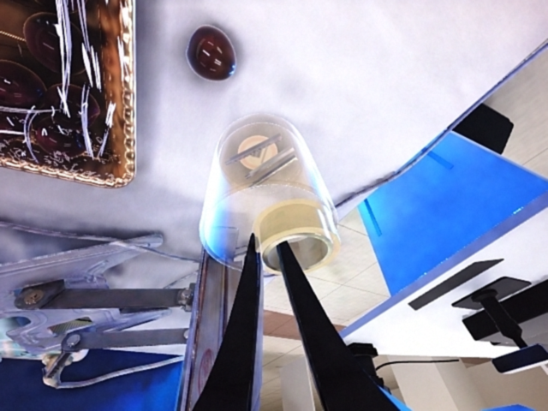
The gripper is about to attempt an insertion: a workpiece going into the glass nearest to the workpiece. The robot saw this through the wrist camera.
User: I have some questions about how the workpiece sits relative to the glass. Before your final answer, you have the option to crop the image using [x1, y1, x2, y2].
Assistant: [150, 50, 450, 350]
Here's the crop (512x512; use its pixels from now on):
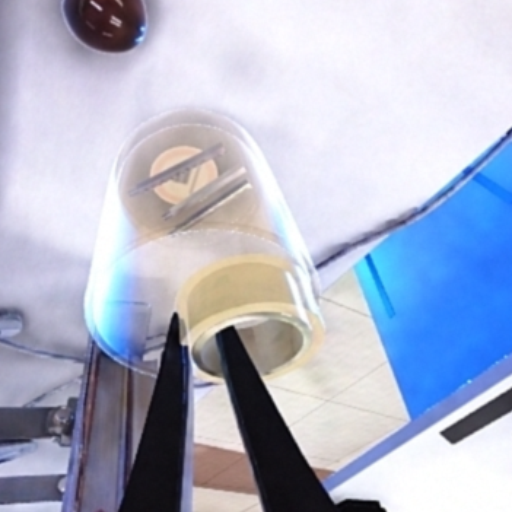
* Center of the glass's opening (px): (205,316)
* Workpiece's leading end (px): (241,301)
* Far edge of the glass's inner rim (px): (216,374)
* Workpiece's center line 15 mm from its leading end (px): (250,342)
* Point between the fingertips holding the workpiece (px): (197,315)
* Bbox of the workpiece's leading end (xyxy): [174, 252, 308, 339]
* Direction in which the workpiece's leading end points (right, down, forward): [-0.12, -0.72, 0.69]
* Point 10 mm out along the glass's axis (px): (207,339)
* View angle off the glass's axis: 50°
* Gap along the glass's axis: 7 mm
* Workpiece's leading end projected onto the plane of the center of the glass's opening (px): (238,285)
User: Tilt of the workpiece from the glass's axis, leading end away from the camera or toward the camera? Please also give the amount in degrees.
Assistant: Toward, 3°
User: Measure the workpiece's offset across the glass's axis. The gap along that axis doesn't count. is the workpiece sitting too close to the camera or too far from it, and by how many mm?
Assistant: too close to the camera, 13 mm
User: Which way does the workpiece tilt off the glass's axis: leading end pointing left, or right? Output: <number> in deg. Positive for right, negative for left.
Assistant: -1
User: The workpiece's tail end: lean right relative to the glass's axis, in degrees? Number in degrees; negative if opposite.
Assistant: 1
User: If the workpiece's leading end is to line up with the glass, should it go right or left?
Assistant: Left
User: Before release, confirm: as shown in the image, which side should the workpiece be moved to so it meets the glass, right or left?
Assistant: Left
